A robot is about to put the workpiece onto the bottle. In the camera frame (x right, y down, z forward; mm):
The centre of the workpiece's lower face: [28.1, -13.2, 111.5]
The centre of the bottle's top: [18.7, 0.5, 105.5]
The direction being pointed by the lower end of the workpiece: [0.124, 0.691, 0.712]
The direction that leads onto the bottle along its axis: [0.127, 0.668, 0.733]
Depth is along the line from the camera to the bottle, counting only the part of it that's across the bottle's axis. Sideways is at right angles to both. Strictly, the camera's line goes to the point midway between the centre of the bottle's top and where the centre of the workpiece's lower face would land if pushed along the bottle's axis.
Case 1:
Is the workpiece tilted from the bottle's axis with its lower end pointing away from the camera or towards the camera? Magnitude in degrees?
towards, 2°

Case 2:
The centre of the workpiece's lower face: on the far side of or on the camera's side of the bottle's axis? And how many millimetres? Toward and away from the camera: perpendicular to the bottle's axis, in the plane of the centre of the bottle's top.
far side, 16 mm

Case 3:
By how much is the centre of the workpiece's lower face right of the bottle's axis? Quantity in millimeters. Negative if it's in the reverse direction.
7
